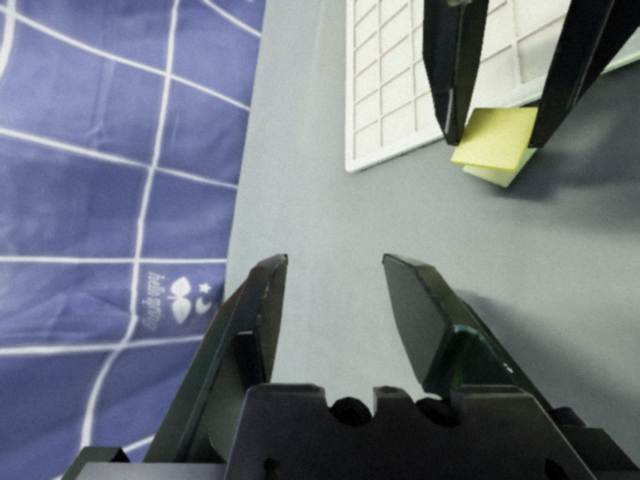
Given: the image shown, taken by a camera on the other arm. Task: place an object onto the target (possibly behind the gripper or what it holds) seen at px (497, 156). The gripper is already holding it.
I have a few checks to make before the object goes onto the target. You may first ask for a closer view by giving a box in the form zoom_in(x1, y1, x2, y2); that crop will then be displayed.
zoom_in(400, 60, 600, 260)
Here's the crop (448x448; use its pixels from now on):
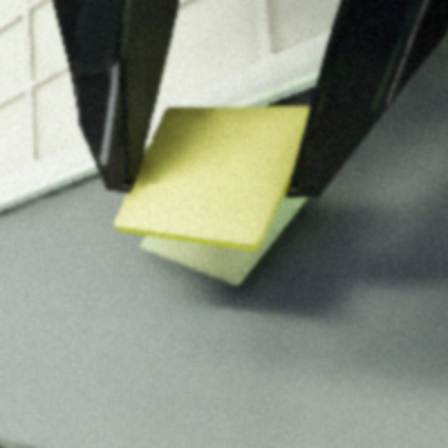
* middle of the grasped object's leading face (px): (209, 178)
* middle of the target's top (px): (219, 216)
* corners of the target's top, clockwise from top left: (202, 152), (319, 178), (236, 283), (137, 246)
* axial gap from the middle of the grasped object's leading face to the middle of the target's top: 32.5 mm
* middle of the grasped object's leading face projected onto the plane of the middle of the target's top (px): (242, 229)
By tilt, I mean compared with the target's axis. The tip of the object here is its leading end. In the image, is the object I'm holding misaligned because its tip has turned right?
No
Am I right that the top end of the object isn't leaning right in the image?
No
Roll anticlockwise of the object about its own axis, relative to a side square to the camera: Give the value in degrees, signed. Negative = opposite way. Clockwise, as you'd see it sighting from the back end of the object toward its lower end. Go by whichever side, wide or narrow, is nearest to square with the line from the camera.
-28.5
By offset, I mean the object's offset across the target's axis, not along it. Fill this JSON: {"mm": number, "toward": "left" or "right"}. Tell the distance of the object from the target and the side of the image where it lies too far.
{"mm": 4.2, "toward": "right"}
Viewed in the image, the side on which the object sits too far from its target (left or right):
Right
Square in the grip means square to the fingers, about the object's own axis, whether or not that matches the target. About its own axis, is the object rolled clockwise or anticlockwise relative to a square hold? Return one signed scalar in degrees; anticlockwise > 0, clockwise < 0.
-2.2
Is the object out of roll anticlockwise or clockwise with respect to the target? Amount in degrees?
12.7° anticlockwise
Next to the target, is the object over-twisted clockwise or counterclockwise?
counterclockwise
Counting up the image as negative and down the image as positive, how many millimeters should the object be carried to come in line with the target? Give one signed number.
-5.5 mm
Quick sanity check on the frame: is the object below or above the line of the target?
Below
